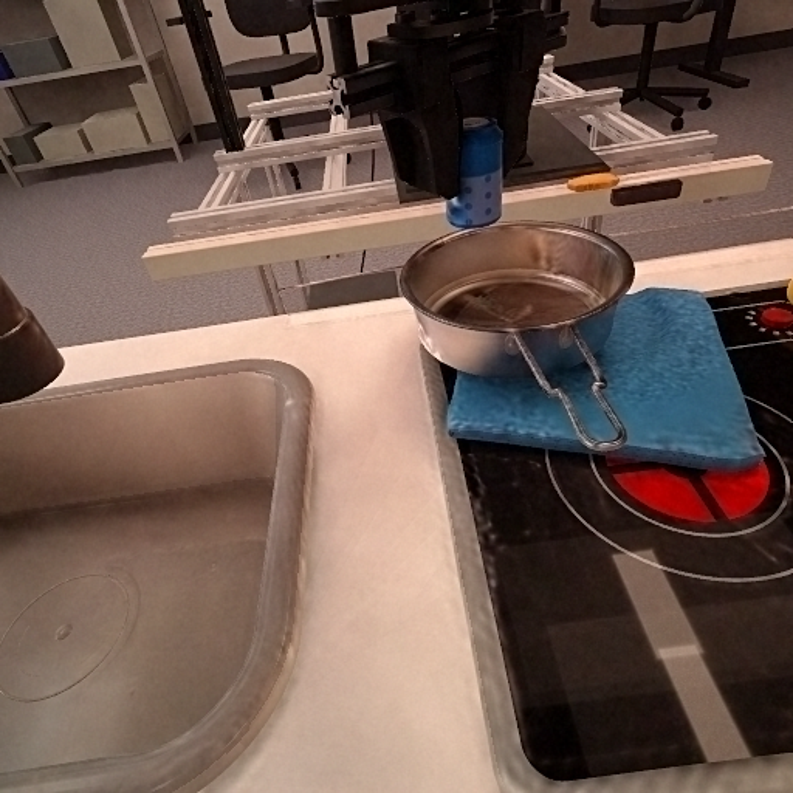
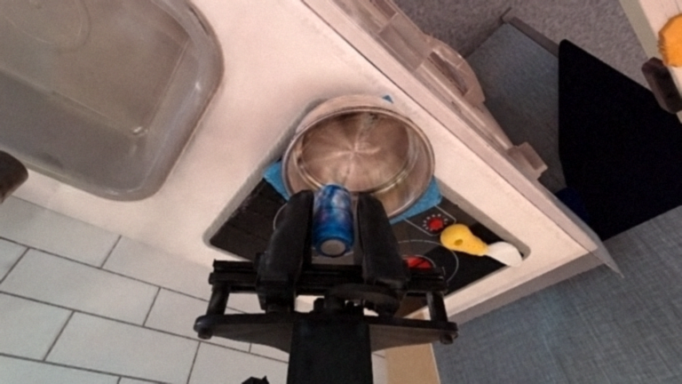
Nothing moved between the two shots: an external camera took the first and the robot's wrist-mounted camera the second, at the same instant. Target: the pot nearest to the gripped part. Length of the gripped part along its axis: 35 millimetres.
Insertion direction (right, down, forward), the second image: [-0.02, -0.68, 0.73]
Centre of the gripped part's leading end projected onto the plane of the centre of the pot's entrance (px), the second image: (333, 168)
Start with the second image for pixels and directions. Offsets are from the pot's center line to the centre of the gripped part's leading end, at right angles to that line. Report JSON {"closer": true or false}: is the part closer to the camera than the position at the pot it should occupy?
{"closer": true}
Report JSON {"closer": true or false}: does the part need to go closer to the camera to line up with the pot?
{"closer": false}
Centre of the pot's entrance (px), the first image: (511, 266)
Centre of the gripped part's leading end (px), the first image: (473, 217)
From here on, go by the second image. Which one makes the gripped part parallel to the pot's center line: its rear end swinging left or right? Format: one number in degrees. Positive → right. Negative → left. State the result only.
0.3
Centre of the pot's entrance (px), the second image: (357, 176)
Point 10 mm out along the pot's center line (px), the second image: (358, 186)
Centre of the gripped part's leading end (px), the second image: (333, 197)
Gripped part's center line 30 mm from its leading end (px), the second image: (333, 240)
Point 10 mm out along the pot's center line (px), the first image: (511, 245)
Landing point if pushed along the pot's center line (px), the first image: (475, 277)
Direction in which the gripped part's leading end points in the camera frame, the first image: [0.12, 0.75, 0.65]
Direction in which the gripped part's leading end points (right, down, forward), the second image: [-0.01, -0.69, 0.72]
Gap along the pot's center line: 2.62 cm
